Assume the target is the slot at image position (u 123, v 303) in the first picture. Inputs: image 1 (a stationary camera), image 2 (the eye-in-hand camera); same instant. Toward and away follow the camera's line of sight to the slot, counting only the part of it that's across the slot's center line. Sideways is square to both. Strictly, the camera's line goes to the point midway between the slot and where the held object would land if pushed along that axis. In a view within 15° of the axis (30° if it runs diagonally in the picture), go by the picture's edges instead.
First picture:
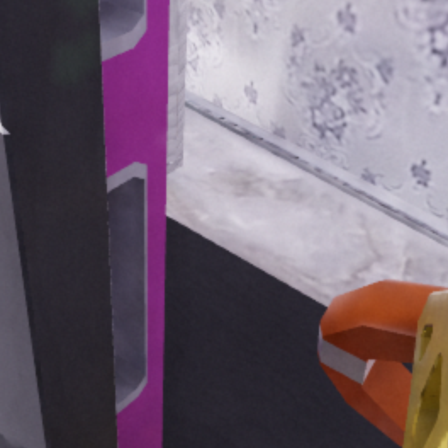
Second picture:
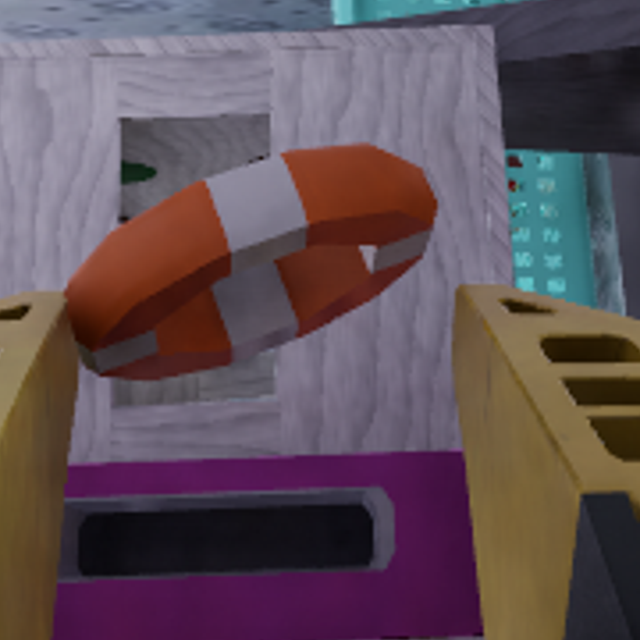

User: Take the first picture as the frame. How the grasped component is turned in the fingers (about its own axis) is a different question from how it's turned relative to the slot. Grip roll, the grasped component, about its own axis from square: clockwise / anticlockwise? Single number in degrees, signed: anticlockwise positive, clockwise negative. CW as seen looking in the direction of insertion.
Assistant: 20

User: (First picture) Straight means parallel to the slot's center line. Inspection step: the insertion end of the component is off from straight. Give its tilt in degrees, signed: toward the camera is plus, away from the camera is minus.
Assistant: 7°

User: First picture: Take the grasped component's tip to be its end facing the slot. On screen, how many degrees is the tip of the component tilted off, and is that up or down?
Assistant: 3°, down

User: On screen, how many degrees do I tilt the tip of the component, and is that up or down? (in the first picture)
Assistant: 3°, up

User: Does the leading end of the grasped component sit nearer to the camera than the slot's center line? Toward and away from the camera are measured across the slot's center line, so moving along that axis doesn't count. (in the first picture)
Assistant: No

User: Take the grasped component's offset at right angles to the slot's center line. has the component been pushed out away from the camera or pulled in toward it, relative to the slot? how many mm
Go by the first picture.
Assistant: pushed out away from the camera, 21.9 mm

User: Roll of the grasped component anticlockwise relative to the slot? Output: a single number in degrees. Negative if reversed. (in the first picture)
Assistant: 19
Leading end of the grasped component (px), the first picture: (325, 325)
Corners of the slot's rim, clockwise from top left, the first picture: (95, 199), (144, 170), (145, 381), (106, 414)
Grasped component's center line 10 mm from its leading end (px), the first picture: (382, 354)
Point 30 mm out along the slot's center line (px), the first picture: (277, 409)
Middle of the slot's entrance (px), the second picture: (212, 534)
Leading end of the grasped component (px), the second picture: (253, 323)
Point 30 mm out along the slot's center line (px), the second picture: (193, 523)
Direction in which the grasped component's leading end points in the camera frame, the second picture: [-0.05, 0.53, 0.85]
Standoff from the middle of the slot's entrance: 23.3 mm
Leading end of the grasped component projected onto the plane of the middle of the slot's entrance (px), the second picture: (261, 350)
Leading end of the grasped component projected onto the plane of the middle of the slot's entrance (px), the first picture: (217, 263)
